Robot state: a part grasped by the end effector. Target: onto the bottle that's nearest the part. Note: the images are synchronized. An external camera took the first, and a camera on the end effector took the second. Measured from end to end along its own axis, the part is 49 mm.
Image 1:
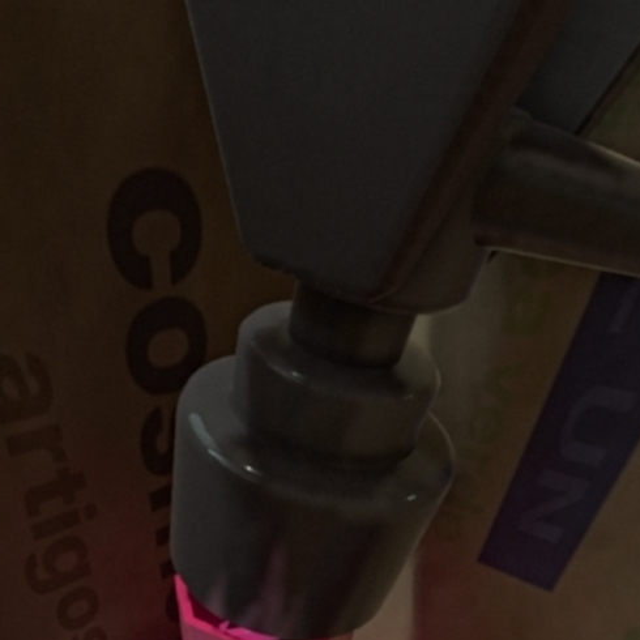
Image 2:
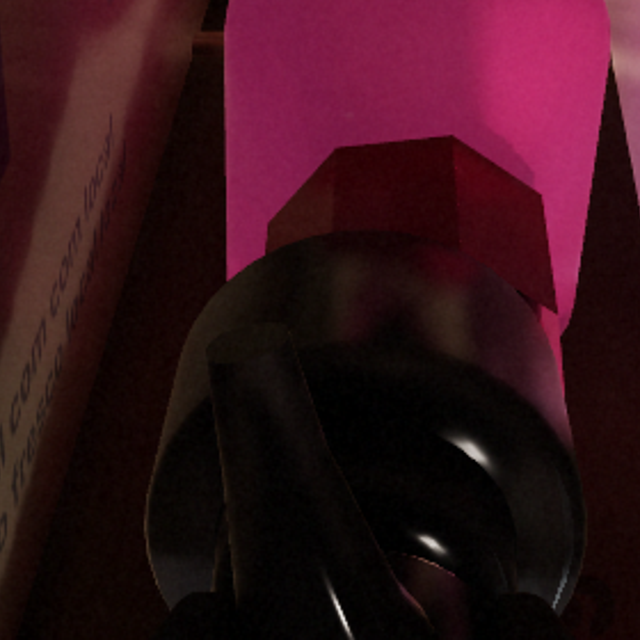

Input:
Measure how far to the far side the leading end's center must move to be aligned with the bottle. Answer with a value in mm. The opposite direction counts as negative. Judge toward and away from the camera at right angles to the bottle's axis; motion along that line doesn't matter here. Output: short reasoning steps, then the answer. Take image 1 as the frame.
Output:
Image 1: leading end at (282, 553), bottle at (266, 585)
Image 2: leading end at (367, 406), bottle at (412, 377)
Let g be the gap along the axis, d the offset away from image 1's camera, and s the offset to the right in image 1
s ≈ 2.3 mm
In image 1 it looks 5.1 mm out along the axis: 0.8 g + 0.6 d - 0.01 s = 5.1
In image 2 it looks -4.2 mm across the axis (right is positive): -0.83 d - 0.56 s = -4.2
Solving: g = 3.8 mm, d = 3.5 mm
So: -3.5
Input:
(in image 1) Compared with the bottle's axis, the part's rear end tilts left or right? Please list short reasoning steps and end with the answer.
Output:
Leading end at (282, 553)
30 mm back along its center line: (343, 346)
If it were straight, that would be at (297, 329)
The difference has a component of 44.6 px right
At about 8.91 px/mm, that's 44.6 / 8.91 = 5.0 mm
Its rear end leans asin(5.0 / 30) = 10° that way, so its leading end points left
So: right
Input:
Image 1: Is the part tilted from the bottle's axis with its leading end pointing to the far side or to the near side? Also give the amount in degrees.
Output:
far side, 7°
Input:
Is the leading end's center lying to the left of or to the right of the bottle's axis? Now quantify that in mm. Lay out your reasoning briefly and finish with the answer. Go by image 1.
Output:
Leading end at (282, 553), bottle at (266, 585)
Gap along the axis ≈ 3.9 mm
Pushed straight on, it lands at (281, 573)
Its miss has a component of 14.4 px right
Scale that way ≈ 6.2 px/mm
Offset = 14.4 / 6.2 = 2.3 mm
So: right, 2.3 mm
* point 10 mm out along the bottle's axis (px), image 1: (268, 529)
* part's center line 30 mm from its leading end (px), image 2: (364, 608)
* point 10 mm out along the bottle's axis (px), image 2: (413, 452)
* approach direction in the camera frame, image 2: [0.02, -0.58, 0.81]
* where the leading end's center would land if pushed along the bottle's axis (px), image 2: (367, 378)
